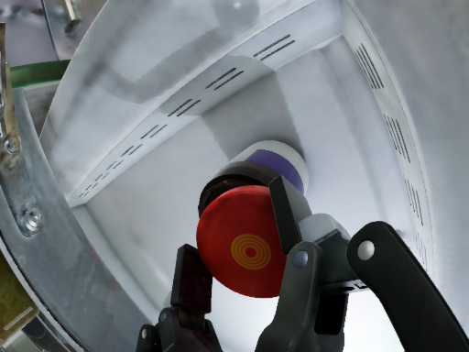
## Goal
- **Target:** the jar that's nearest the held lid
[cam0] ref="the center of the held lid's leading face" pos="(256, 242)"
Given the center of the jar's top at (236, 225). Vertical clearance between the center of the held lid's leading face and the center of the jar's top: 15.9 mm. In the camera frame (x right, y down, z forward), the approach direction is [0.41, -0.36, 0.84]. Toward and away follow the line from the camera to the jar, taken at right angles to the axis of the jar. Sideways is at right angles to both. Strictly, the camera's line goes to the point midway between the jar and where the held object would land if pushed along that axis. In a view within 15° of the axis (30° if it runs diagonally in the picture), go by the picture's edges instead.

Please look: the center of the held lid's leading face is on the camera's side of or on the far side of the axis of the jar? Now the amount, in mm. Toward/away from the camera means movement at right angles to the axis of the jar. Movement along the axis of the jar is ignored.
Camera's side, 12.1 mm
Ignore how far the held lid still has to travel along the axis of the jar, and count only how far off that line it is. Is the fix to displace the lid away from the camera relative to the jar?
Yes
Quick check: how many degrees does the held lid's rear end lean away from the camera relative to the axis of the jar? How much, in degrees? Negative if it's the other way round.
-10
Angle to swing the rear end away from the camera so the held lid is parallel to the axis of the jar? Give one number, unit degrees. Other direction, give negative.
10
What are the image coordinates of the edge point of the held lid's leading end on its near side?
(289, 195)
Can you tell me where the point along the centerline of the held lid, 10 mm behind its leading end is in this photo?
(251, 251)
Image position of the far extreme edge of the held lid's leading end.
(230, 277)
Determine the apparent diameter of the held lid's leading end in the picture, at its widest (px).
116 px
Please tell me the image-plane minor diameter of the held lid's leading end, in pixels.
99 px
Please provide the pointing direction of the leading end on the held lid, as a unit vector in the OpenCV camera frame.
[0.36, -0.21, 0.91]
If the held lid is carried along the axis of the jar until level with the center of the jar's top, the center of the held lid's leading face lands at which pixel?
(265, 226)
